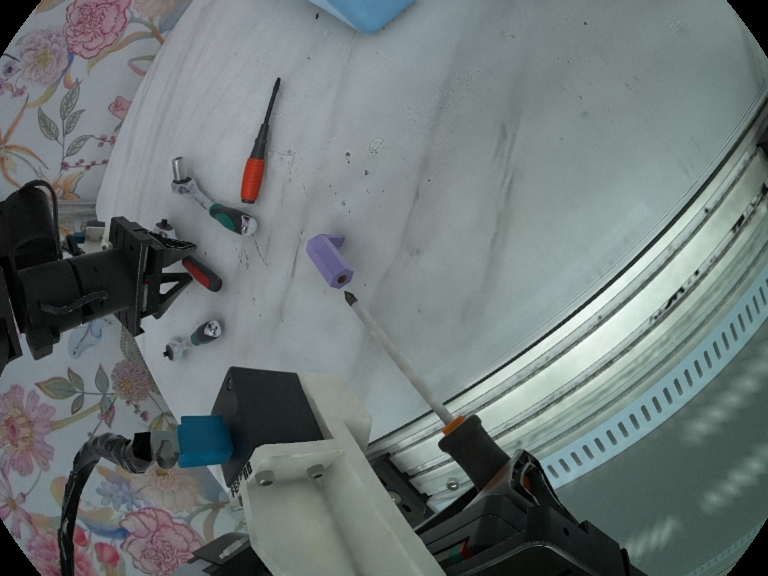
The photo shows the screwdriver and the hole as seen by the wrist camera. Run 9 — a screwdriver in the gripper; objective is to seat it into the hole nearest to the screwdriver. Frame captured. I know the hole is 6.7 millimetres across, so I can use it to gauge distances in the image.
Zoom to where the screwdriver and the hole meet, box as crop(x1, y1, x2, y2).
crop(300, 220, 400, 320)
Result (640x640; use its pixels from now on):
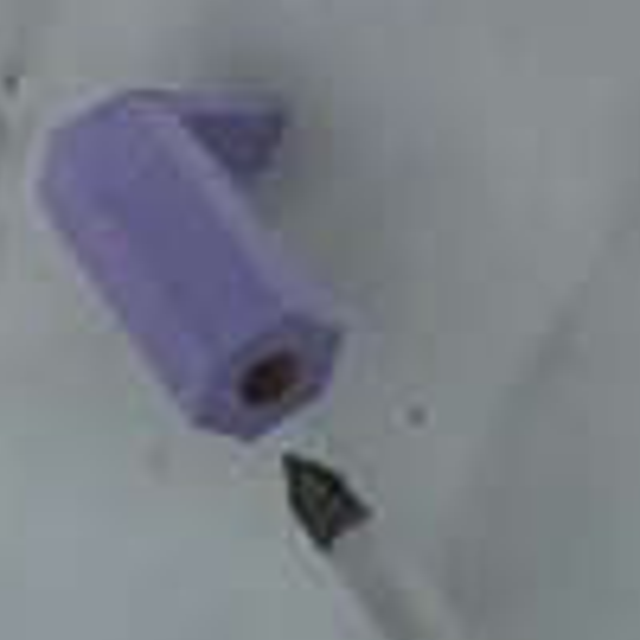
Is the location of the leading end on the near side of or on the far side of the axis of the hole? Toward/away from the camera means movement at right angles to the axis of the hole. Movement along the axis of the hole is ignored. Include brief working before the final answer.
Leading end at (287, 456), hole at (269, 379)
Gap along the axis ≈ 6.5 mm
Pushed straight in, it lands at (255, 412)
Its miss has a component of 18.5 px to the far side
Scale that way ≈ 5.67 px/mm
Offset = 18.5 / 5.67 = 3.3 mm
Answer: far side
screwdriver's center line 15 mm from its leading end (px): (371, 564)
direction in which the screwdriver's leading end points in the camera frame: [-0.59, -0.67, 0.45]
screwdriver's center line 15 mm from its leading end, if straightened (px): (366, 565)
